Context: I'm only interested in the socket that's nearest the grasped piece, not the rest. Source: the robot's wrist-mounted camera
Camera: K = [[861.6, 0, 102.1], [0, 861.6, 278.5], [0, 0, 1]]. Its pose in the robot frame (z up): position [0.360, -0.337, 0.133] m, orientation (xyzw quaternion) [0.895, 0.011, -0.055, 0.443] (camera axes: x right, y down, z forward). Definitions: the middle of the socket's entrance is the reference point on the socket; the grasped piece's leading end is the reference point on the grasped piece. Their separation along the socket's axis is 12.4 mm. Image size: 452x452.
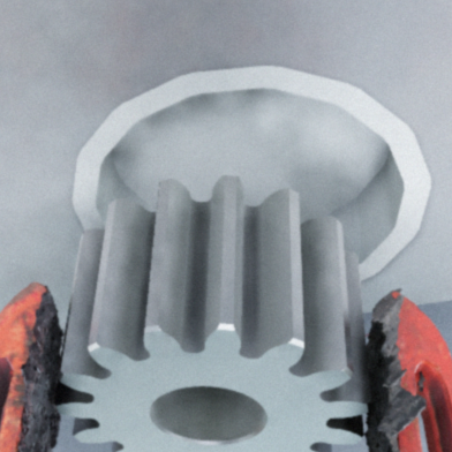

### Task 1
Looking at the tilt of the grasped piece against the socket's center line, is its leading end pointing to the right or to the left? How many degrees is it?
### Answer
0 degrees
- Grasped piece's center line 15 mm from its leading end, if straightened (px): (210, 354)

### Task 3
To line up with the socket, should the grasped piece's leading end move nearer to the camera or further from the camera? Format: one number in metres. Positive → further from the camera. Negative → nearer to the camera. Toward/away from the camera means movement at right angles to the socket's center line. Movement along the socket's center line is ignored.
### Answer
-0.0014

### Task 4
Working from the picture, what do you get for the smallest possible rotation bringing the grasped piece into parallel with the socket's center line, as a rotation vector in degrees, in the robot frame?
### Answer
[1, 0, 0]

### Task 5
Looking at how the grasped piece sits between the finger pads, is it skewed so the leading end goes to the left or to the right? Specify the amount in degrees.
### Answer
1 degree right
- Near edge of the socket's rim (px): (250, 87)
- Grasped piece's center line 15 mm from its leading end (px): (210, 353)
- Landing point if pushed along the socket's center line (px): (216, 211)
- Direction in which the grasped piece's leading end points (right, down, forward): [0.11, -0.78, 0.61]
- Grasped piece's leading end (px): (214, 271)

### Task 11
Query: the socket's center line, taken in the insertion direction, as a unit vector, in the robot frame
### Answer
[0.00, 0.00, -1.00]
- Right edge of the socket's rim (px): (402, 208)
